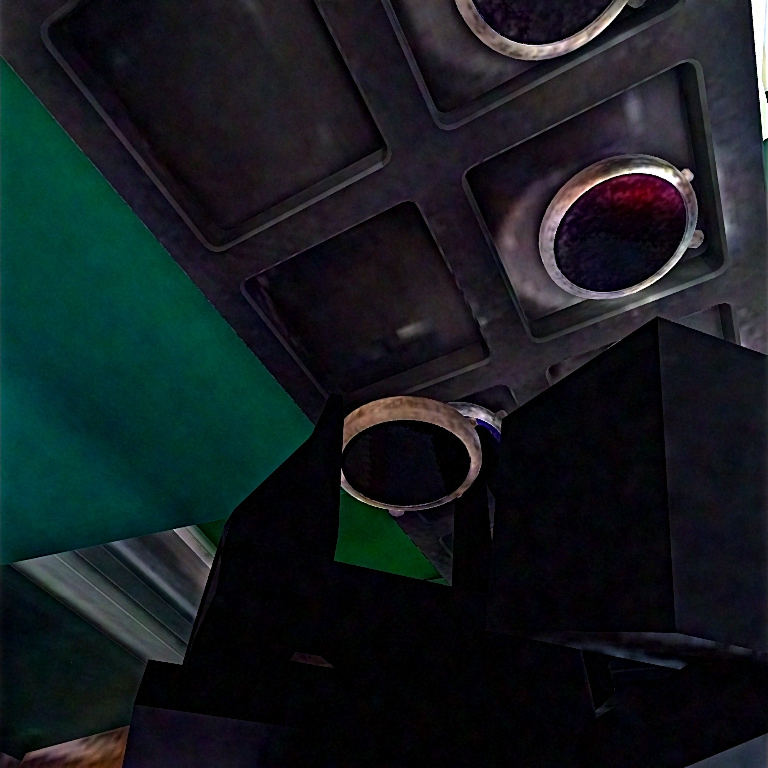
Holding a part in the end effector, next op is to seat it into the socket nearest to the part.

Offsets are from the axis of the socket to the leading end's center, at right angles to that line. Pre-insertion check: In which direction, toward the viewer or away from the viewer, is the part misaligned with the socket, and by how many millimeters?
Away from the viewer, 21.3 mm

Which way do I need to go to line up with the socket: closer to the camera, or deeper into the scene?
Closer to the camera.

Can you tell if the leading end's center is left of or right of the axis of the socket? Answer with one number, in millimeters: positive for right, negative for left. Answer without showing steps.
10.6

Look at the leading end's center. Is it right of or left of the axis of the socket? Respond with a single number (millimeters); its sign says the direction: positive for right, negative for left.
10.6

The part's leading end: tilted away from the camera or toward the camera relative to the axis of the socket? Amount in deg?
0°
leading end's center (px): (405, 447)
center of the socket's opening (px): (372, 323)
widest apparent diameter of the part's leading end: 145 px
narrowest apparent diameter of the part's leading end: 100 px
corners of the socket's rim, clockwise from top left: (236, 284), (413, 195), (496, 359), (342, 418)
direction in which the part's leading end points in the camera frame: [0.02, -0.65, 0.76]
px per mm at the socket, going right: 3.0
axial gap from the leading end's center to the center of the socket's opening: 35.0 mm
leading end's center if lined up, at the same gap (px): (369, 395)
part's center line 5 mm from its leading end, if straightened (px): (405, 459)
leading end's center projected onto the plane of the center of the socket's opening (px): (403, 373)
